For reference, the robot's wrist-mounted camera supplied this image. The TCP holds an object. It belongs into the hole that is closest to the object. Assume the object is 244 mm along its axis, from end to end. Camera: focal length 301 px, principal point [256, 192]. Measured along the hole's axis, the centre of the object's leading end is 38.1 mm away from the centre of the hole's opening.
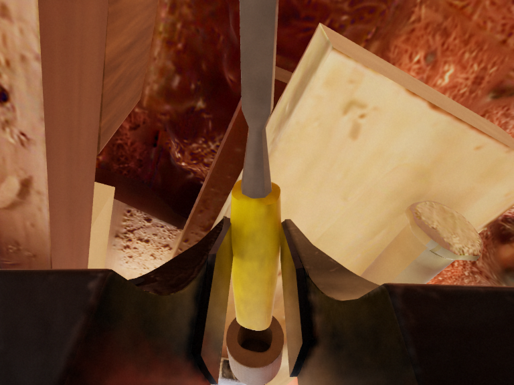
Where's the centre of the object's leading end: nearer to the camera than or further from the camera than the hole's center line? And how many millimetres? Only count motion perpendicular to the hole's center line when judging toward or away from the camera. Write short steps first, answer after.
Leading end at [254, 320], hole at [254, 336]
Gap along the axis ≈ 38.1 mm
Pushed straight in, it lands at [254, 345]
Its miss has a component of 8.6 px nearer to the camera
Scale that way ≈ 1.37 px/mm
Offset = 8.6 / 1.37 = 6.3 mm
=> 6.3 mm nearer
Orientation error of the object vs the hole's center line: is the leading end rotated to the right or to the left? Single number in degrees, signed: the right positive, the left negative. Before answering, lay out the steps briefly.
Leading end at [254, 320]
50 mm back along its center line: [254, 276]
If it were straight, that would be at [253, 275]
The difference has a component of 1.6 px to the right
At about 1.82 px/mm, that's 1.6 / 1.82 = 0.9 mm
Its tail end leans asin(0.9 / 50) = 1° that way, so its leading end points to the left
=> -1
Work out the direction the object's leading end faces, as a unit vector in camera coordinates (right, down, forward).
[-0.01, 0.76, 0.65]
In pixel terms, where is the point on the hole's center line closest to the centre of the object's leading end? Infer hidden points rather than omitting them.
[254, 311]
